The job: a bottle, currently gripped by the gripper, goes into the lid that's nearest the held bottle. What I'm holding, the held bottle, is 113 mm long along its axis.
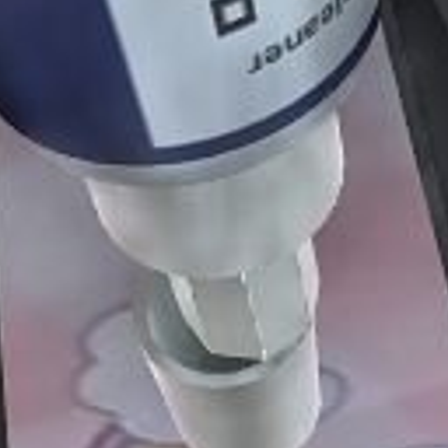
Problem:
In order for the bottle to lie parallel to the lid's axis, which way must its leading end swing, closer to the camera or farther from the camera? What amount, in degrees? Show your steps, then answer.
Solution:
Leading end at (250, 298)
30 mm back along its center line: (200, 107)
If it were straight, that would be at (209, 113)
The difference has a component of 8.5 px farther from the camera
At about 9.44 px/mm, that's 8.5 / 9.44 = 0.9 mm
Its tail end leans asin(0.9 / 30) = 2° that way, so its leading end points closer to the camera
So: 2° farther

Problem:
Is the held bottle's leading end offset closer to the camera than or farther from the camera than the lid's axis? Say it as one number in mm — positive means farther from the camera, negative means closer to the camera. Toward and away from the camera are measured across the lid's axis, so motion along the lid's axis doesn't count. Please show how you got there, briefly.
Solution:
Leading end at (250, 298), lid at (221, 304)
Gap along the axis ≈ 2.9 mm
Pushed straight in, it lands at (254, 313)
Its miss has a component of 15.6 px closer to the camera
Scale that way ≈ 8.66 px/mm
Offset = 15.6 / 8.66 = 1.8 mm
So: -1.8

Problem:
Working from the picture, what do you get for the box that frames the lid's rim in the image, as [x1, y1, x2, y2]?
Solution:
[147, 240, 297, 374]

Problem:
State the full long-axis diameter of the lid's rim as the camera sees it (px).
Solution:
151

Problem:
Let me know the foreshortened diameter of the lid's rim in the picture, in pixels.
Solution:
131

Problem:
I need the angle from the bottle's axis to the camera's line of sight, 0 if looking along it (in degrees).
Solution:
32

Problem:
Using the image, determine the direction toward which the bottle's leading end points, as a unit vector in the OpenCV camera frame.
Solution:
[0.19, 0.65, 0.73]
